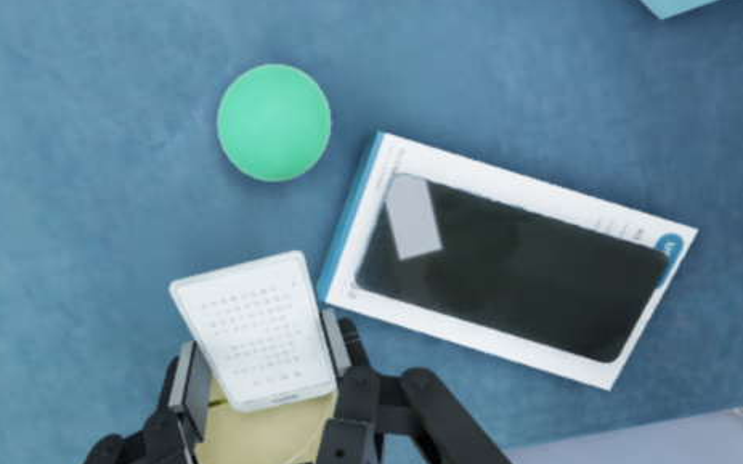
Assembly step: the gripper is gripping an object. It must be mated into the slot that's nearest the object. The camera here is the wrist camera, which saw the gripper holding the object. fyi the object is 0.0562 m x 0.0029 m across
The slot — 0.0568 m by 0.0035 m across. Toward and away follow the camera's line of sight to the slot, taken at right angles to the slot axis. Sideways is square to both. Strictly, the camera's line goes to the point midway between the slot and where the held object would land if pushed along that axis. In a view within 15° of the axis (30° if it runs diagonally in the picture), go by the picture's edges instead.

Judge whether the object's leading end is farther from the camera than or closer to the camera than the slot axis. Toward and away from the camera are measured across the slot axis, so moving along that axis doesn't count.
closer
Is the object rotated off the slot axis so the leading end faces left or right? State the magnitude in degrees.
2.9° left
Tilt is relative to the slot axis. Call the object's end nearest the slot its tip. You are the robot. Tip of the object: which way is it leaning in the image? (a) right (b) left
b
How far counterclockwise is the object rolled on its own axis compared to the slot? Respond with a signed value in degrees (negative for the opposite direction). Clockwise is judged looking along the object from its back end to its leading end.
0.8
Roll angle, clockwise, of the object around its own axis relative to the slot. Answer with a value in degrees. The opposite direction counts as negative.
-0.8
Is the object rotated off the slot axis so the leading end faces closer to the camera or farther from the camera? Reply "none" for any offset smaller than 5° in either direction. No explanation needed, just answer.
none
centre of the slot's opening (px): (254, 393)
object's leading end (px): (286, 401)
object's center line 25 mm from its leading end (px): (275, 373)
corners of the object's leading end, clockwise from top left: (244, 408), (328, 389), (329, 394), (244, 413)
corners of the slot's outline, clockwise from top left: (207, 402), (302, 377), (303, 383), (207, 408)
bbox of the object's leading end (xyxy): [244, 389, 329, 413]
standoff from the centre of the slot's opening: 2.3 mm
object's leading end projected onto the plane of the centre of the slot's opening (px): (287, 404)
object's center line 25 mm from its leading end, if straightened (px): (272, 372)
